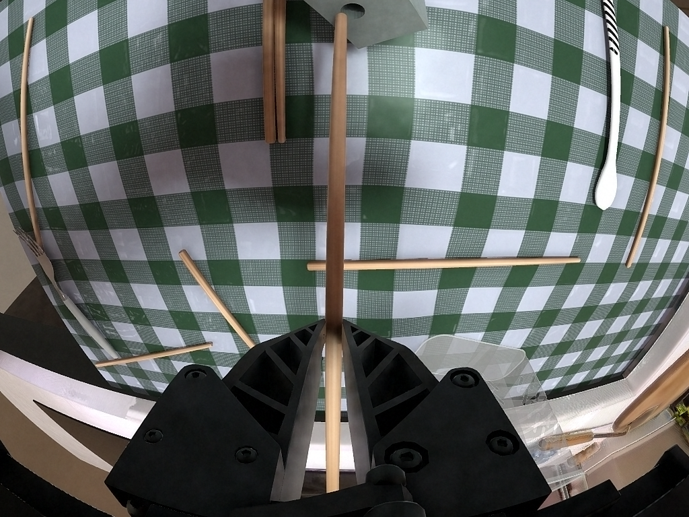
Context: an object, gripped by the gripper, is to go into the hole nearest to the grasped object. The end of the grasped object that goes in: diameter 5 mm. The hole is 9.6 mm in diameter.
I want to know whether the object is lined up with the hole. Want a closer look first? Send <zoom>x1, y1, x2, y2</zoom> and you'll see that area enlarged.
<zoom>290, 0, 390, 100</zoom>
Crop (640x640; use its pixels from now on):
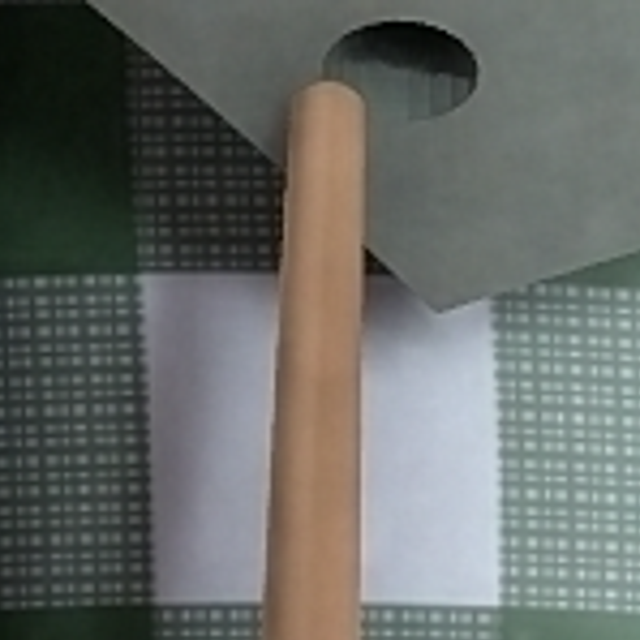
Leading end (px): (327, 92)
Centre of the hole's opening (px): (400, 72)
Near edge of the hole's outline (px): (402, 20)
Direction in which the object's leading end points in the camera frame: [0.02, -0.99, -0.16]
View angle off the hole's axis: 44.2°
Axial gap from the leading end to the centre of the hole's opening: 2.3 mm
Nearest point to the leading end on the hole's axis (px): (399, 96)
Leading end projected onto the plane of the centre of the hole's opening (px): (328, 69)
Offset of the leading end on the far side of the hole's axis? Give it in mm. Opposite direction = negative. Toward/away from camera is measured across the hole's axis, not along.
-0.2
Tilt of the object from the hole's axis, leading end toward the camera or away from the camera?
Toward
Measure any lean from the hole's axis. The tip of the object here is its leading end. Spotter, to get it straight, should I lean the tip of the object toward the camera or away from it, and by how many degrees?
Away from the camera, 9.0°
